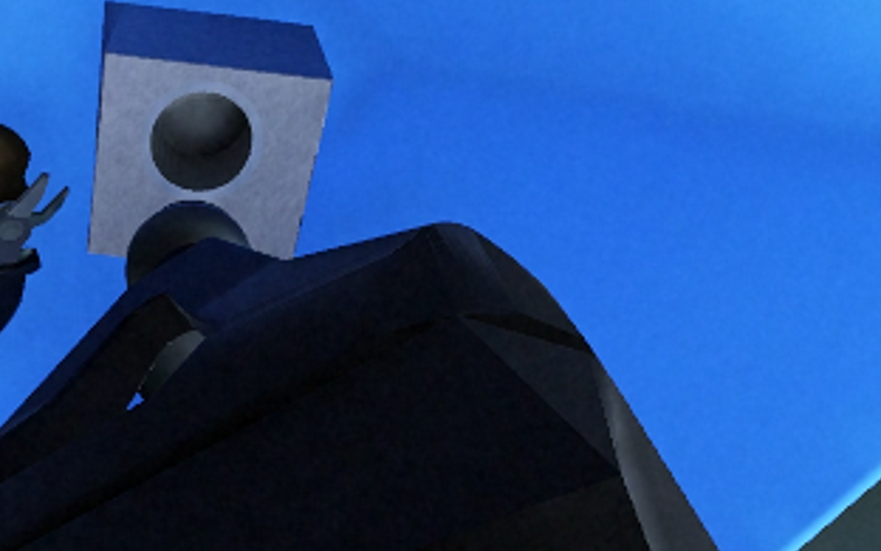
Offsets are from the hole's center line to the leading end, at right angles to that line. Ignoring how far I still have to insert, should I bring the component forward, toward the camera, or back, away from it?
I should bring it back.
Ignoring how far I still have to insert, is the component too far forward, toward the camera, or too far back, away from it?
It's too far forward.
